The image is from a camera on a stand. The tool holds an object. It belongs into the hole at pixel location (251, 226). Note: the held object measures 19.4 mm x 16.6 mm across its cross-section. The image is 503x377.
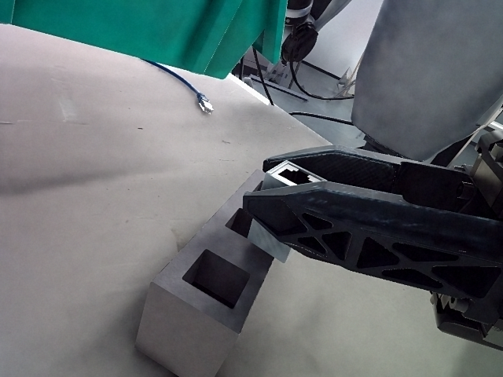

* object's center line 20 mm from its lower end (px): [286, 206]
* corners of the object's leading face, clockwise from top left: [246, 239], [266, 222], [301, 244], [284, 264]
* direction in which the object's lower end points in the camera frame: [-0.21, 0.81, 0.54]
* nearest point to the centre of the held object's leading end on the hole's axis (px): [254, 220]
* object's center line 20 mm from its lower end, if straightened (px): [292, 208]
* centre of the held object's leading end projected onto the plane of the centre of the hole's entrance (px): [271, 248]
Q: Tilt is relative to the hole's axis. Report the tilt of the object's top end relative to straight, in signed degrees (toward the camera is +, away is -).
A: +3°
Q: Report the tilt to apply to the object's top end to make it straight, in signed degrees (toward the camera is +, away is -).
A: -3°
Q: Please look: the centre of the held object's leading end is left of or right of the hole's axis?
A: right
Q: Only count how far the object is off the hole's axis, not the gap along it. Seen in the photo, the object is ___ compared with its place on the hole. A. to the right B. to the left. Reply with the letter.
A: A
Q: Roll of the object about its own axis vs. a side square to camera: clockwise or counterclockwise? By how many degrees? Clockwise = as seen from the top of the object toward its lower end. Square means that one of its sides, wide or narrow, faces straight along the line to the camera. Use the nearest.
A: 18° clockwise
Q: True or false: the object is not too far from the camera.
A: True
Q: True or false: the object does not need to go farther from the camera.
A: False
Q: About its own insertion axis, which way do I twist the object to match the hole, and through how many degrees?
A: Counterclockwise, through 13 degrees.
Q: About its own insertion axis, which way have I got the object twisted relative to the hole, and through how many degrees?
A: Clockwise, through 13 degrees.
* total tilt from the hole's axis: 8°
